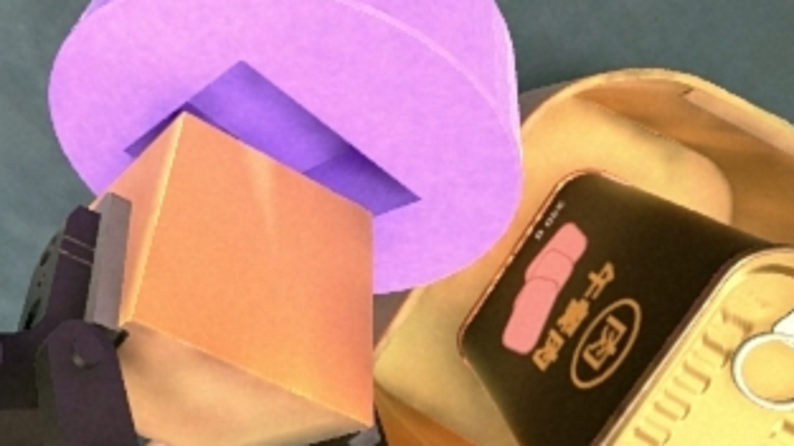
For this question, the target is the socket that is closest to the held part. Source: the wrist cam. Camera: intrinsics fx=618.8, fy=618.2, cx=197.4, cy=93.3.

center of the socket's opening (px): [261, 173]
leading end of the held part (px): [222, 209]
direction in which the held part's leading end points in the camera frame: [0.15, -0.70, 0.70]
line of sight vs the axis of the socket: 53°
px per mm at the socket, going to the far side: 2.3
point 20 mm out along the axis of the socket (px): [243, 238]
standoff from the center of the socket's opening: 11.3 mm
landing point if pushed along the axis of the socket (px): [233, 174]
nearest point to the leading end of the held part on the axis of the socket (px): [251, 208]
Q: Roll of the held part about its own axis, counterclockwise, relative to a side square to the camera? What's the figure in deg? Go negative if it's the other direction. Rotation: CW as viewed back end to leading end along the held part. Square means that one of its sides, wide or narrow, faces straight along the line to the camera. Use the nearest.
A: -29
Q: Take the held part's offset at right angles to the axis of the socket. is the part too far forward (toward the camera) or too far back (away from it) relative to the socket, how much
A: too far back, 4.2 mm
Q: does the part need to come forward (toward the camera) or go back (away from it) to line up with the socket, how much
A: forward, 4.2 mm
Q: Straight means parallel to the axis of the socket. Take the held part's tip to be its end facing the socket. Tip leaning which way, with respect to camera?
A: Away from the camera.
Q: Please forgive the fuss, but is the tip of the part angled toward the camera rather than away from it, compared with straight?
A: No
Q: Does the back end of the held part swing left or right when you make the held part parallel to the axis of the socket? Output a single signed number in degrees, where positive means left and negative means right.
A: 8
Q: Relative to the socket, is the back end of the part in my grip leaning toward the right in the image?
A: Yes
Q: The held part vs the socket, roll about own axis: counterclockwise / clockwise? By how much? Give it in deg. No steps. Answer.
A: 4° counterclockwise
